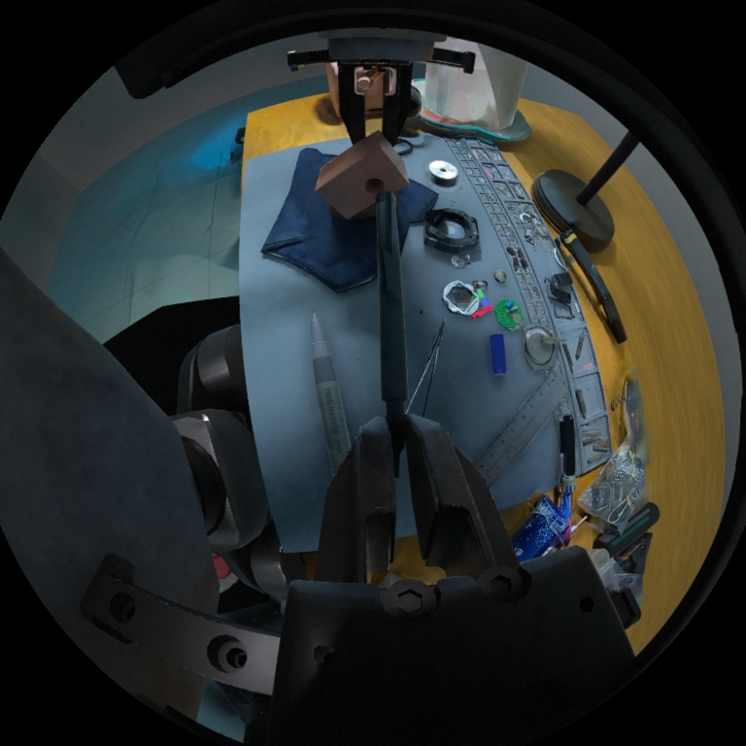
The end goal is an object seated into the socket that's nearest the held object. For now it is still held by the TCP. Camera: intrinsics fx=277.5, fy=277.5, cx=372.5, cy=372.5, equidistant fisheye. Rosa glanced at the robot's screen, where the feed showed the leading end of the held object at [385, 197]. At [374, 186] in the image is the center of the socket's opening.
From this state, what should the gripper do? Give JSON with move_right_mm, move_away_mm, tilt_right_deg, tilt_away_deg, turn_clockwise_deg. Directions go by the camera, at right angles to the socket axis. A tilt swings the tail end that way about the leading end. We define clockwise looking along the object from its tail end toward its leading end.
{"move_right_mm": -5.4, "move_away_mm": 3.2, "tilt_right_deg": 1, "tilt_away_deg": -8, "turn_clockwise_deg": 0}
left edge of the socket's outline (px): [364, 187]
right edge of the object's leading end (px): [395, 196]
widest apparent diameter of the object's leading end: 21 px
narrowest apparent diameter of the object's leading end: 15 px
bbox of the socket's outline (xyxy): [364, 178, 384, 194]
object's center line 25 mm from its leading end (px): [387, 229]
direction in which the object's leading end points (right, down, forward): [-0.02, -0.97, 0.23]
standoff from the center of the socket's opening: 18.4 mm
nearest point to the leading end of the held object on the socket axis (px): [375, 202]
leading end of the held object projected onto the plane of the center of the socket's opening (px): [383, 181]
